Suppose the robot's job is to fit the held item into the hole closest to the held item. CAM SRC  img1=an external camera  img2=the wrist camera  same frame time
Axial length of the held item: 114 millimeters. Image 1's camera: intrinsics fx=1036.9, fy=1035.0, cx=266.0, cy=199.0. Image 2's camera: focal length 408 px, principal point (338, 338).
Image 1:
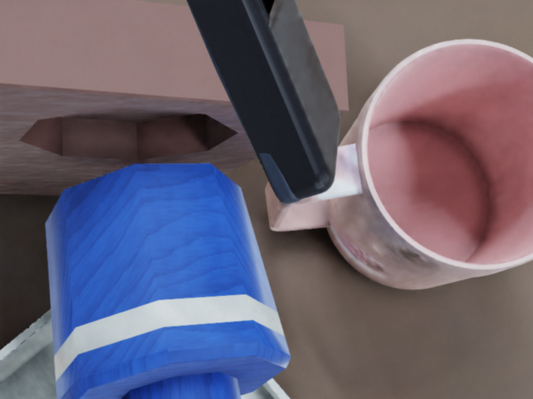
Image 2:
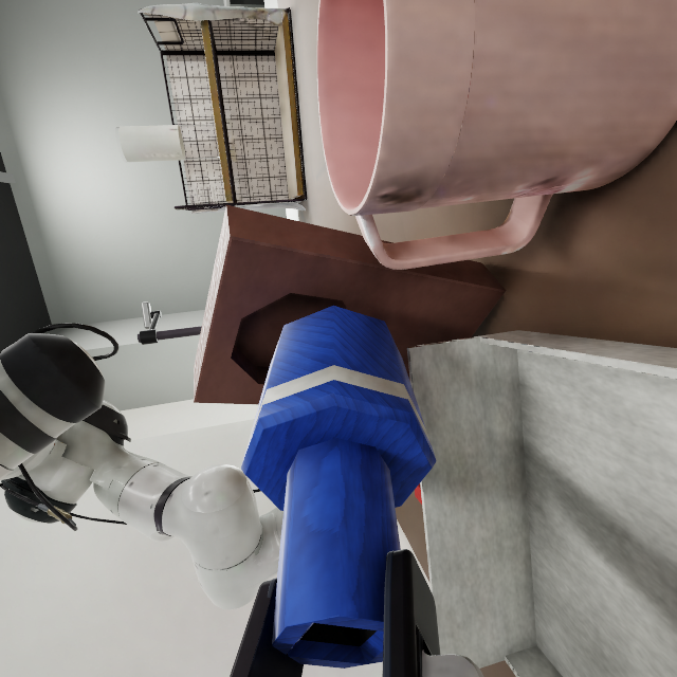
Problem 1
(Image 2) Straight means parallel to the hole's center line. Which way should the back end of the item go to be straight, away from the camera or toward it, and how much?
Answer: Away from the camera, 11 degrees.

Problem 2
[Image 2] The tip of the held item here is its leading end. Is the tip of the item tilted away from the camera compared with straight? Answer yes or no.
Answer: yes

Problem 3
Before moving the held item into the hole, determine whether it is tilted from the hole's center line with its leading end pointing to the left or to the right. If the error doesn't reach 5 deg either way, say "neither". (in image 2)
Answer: right

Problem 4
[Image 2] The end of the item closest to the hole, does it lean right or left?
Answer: It leans right.
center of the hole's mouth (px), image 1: (129, 136)
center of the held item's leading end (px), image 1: (143, 204)
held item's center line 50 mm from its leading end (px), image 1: (170, 352)
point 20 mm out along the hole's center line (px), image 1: (130, 199)
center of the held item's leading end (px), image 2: (336, 361)
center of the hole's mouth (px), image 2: (297, 345)
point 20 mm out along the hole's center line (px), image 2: (304, 373)
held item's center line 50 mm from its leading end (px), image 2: (338, 444)
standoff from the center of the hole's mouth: 19 mm
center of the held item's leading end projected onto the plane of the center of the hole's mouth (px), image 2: (327, 335)
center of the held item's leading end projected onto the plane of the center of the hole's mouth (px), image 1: (142, 147)

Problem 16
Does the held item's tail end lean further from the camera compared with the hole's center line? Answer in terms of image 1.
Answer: no

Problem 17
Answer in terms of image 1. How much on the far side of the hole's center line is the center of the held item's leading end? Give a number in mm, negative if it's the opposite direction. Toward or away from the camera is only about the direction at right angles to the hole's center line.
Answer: 16
